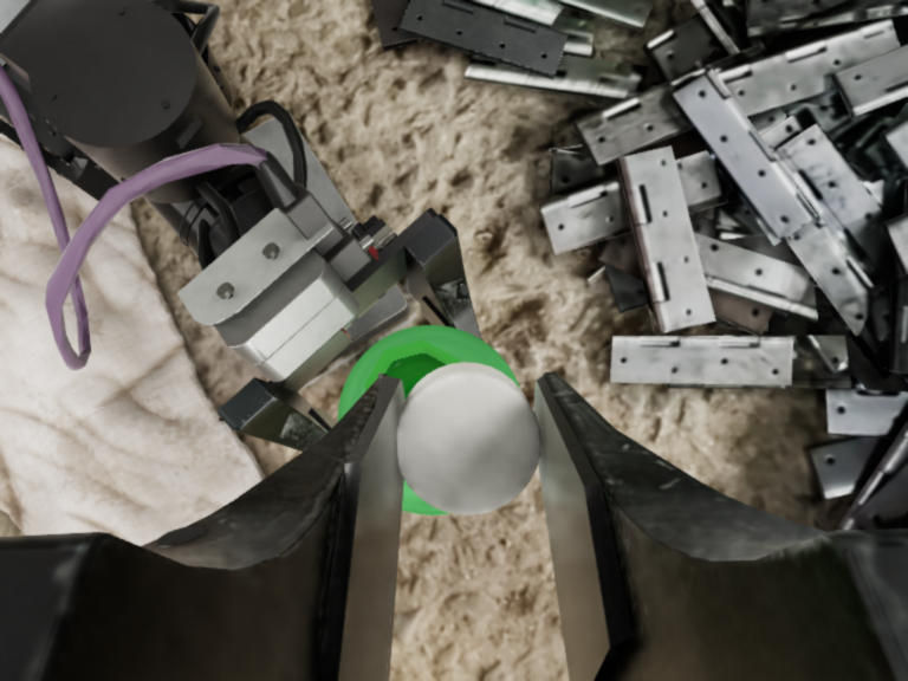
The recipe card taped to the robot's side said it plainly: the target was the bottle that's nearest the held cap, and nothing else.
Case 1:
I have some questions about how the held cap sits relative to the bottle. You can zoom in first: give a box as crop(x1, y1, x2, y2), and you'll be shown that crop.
crop(230, 311, 600, 681)
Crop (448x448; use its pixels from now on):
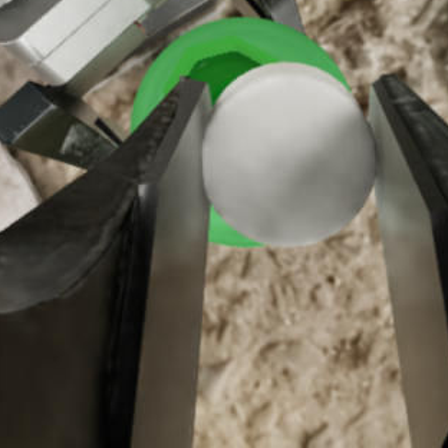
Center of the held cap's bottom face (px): (285, 141)
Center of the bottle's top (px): (225, 96)
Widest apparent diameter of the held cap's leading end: 162 px
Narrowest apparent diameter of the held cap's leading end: 157 px
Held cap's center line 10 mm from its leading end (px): (287, 154)
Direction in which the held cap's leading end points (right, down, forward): [-0.01, -0.10, 0.99]

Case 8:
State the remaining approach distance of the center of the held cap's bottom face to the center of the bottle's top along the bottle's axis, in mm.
Hard to tell from nearly end-on: about 1 to 18 mm. A look from the side would help.
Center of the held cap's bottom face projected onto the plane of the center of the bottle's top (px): (285, 143)

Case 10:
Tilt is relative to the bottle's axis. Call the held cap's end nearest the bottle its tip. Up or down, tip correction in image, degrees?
Down 16°

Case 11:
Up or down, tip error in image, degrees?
Up 16°

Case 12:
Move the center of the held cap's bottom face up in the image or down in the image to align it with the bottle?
Up
